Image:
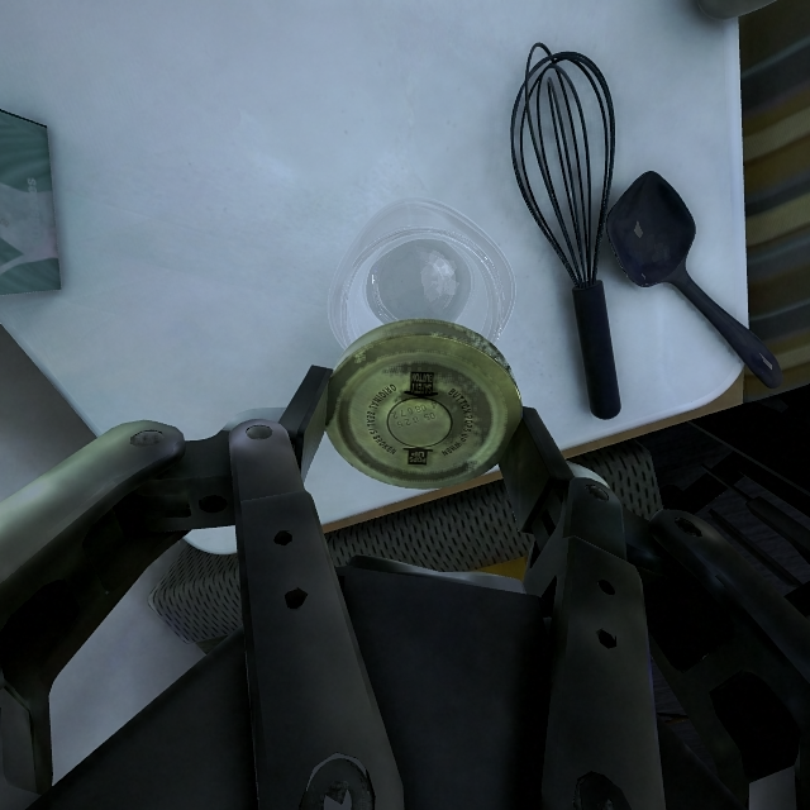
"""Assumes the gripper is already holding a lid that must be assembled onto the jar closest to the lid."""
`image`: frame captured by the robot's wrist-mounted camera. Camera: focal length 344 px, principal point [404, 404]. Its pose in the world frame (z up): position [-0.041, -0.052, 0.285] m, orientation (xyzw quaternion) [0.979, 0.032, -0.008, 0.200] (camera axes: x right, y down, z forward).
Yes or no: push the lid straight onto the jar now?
No. Tilt the lid's back end 2.6 deg to the right and 13.6 deg nearer to the camera, pivoting on its leading end. Shift the lid 1.7 mm to the right and 27.6 mm nearer to the camera. Then push it straight on.

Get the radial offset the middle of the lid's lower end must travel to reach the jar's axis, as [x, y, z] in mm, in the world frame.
[-1.8, 27.6, 0.0]

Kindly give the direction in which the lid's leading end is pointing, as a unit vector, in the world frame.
[0.02, 0.24, -0.97]

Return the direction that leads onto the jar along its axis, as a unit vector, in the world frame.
[0.00, 0.00, -1.00]

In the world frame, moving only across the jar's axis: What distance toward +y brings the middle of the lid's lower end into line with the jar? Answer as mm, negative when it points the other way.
27.6

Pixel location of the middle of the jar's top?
[421, 319]

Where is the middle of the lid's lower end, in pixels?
[421, 405]

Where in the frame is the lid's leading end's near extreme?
[414, 317]

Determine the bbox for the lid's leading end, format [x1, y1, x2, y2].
[328, 317, 515, 469]

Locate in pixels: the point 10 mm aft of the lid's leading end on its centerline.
[420, 424]

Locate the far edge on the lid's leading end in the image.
[425, 469]

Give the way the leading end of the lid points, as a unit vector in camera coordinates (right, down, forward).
[0.06, -0.60, 0.80]

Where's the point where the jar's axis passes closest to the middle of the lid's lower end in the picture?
[422, 326]

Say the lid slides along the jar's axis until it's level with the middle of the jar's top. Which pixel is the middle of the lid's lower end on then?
[420, 391]
